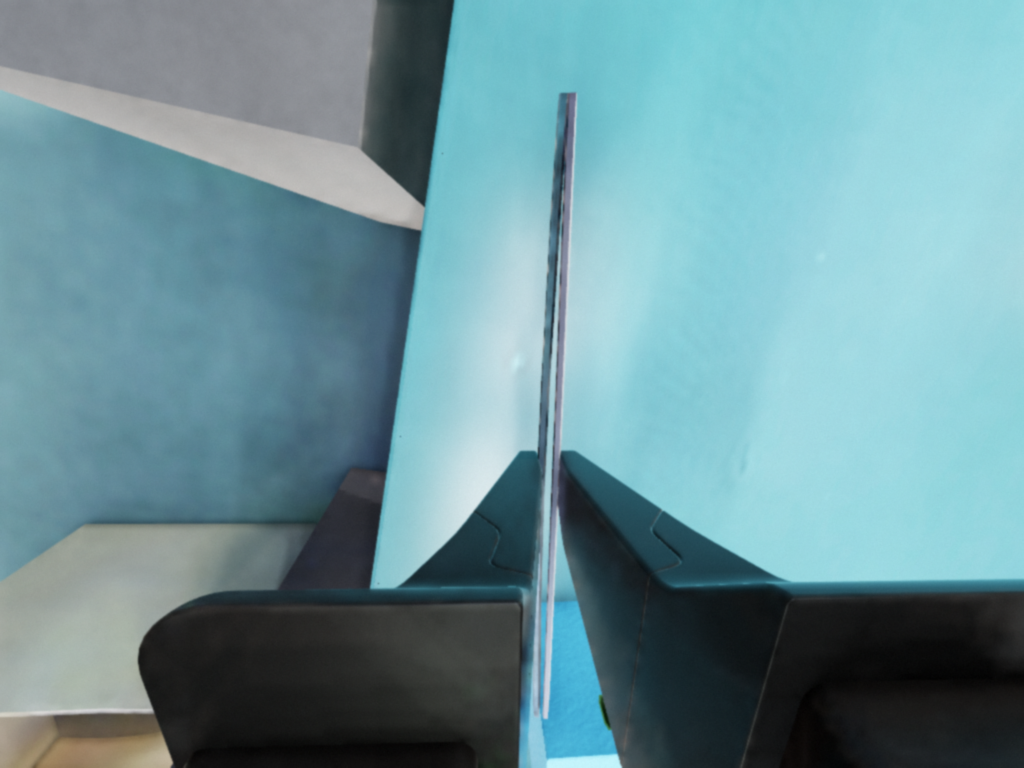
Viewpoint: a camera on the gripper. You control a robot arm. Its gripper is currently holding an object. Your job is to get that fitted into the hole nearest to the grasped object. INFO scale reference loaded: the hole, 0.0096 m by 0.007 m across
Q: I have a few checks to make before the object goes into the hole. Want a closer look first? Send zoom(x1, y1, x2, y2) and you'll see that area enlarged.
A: zoom(390, 468, 690, 768)
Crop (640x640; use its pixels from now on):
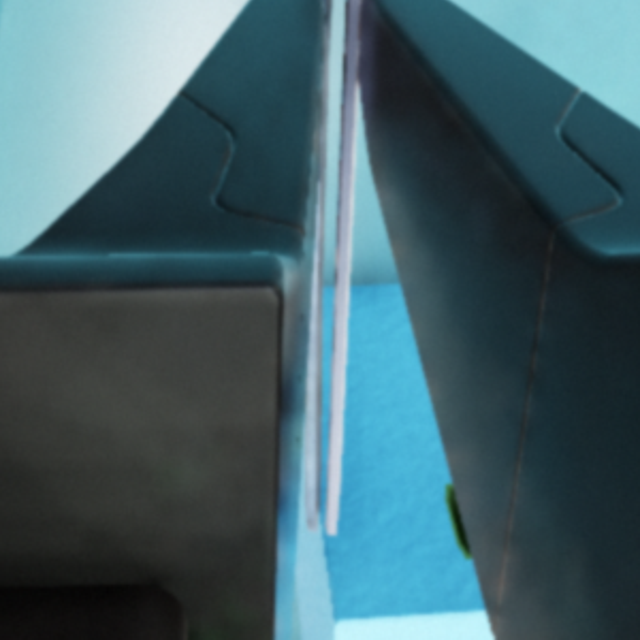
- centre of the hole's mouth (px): (478, 519)
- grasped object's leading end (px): (322, 514)
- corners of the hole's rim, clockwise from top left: (445, 488), (493, 485), (514, 551), (463, 554)
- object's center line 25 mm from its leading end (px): (328, 374)
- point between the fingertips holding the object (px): (325, 6)
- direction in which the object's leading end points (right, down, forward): [-0.01, 0.94, 0.33]
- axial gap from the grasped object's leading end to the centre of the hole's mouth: 6.2 mm
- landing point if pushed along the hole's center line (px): (321, 549)
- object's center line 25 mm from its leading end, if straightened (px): (327, 362)
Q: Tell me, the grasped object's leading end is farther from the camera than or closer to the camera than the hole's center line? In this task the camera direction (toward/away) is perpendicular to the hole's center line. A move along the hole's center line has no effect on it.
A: closer
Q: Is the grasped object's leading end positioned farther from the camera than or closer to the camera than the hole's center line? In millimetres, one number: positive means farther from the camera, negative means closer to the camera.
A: -8.8
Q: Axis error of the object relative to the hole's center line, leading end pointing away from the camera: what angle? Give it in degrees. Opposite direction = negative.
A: 4
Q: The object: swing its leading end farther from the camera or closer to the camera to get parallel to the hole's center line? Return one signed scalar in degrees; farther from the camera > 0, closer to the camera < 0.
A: -4
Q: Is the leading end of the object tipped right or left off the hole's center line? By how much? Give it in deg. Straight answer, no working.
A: 1° left
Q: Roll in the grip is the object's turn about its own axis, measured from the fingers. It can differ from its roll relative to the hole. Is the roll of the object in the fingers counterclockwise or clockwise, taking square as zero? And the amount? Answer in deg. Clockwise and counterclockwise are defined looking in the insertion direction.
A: 11° clockwise
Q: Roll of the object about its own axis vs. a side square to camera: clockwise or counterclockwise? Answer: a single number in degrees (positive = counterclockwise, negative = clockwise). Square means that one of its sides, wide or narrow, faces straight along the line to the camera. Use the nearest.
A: -3
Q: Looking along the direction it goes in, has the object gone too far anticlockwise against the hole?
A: No
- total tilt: 4°
